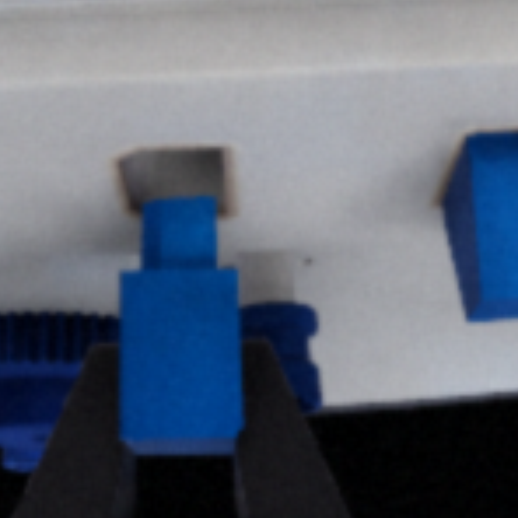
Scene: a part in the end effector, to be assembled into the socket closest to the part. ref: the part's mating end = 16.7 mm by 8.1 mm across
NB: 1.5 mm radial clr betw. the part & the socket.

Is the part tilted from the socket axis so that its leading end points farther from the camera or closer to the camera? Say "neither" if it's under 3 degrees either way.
closer
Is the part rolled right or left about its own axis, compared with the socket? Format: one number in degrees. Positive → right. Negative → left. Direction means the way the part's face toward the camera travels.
4
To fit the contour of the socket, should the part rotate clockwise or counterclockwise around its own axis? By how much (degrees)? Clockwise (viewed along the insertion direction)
4 degrees counterclockwise
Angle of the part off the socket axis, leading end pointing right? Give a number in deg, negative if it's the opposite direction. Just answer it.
0
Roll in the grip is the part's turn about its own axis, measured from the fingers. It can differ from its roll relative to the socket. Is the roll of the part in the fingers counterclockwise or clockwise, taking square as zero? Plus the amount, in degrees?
3 degrees clockwise
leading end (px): (178,219)
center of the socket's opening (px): (174,186)
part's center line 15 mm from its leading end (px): (180,349)
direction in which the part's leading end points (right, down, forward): [-0.01, -0.89, 0.45]
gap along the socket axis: 0.40 cm
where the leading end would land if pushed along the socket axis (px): (177,187)
